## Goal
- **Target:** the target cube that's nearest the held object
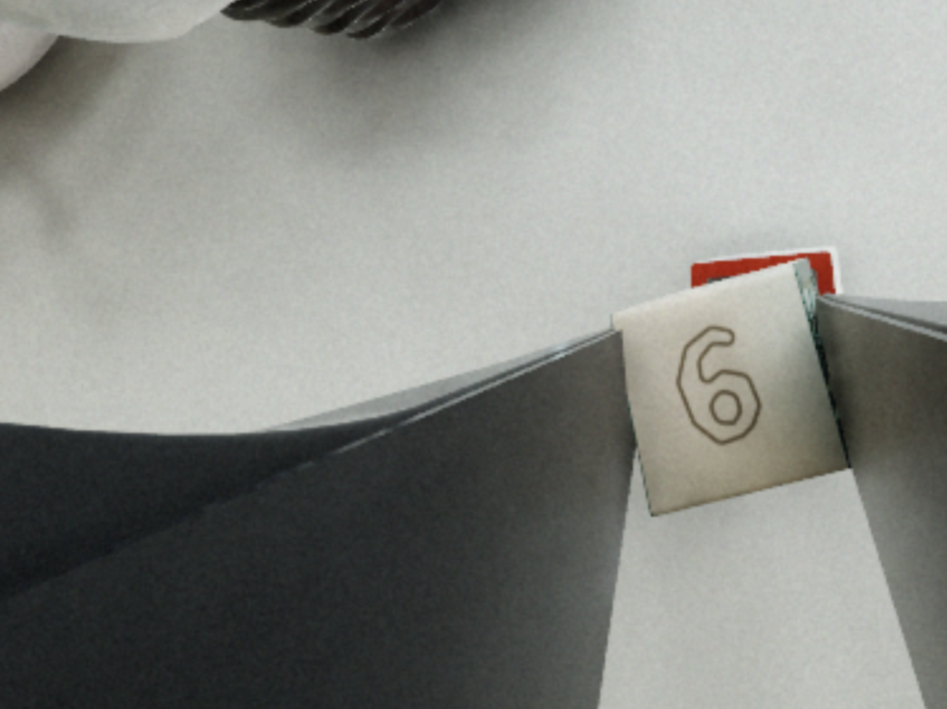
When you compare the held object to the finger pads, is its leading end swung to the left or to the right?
right

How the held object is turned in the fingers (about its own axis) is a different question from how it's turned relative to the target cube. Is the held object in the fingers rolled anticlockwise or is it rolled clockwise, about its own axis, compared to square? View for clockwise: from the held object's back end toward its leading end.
anticlockwise

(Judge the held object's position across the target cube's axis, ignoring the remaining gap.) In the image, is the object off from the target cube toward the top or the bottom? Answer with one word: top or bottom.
bottom

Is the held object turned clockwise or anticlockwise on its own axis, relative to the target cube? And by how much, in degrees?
anticlockwise, 10°

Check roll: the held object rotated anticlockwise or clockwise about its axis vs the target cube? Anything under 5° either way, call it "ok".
anticlockwise
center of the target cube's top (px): [765, 332]
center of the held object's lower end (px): [755, 350]
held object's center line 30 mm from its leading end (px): [724, 389]

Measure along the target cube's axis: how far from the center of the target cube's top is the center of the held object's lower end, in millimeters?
Unclear when looking along the axis: about 0 to 7 mm. A side view would settle it.
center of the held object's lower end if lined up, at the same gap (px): [764, 333]
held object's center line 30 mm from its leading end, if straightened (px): [722, 390]
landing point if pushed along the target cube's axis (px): [757, 349]
